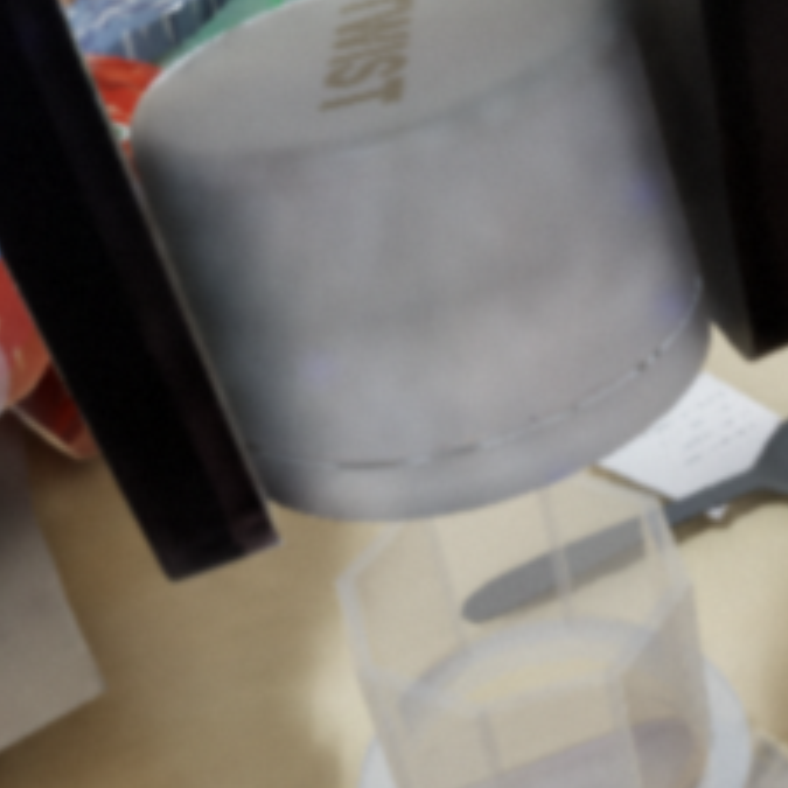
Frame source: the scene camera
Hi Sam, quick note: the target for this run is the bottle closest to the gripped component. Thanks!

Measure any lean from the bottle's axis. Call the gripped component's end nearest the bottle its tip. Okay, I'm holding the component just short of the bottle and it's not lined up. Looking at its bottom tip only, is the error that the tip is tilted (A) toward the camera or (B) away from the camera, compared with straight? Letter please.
A
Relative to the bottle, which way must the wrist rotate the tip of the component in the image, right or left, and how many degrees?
Left, 3.8 degrees
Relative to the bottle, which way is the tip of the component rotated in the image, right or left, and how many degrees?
Right, 3.8 degrees
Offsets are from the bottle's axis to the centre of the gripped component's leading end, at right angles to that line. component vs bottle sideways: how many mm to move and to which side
0.7 mm, left
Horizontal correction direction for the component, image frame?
left
